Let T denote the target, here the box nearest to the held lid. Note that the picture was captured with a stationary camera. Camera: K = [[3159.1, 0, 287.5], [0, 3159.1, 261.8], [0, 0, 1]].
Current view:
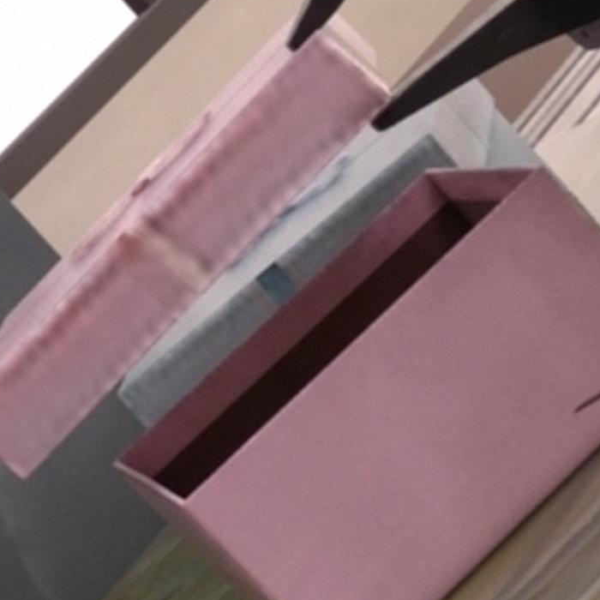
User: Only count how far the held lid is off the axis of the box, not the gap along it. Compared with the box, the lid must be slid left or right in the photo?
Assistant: Right
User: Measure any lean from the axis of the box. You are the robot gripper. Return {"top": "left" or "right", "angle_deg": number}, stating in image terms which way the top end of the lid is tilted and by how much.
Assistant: {"top": "left", "angle_deg": 5}
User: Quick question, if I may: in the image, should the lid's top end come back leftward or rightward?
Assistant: It should come back 5° rightward.
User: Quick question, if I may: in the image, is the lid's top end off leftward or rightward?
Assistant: It is off 5° leftward.
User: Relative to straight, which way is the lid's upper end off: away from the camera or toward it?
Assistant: Its upper end is off away from the camera.
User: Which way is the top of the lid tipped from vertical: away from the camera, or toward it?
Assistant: away
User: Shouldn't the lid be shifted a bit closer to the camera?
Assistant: No
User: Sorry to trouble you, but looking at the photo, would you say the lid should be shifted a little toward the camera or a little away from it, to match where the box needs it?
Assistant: away
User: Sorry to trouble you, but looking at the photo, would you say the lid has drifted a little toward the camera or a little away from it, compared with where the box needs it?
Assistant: toward
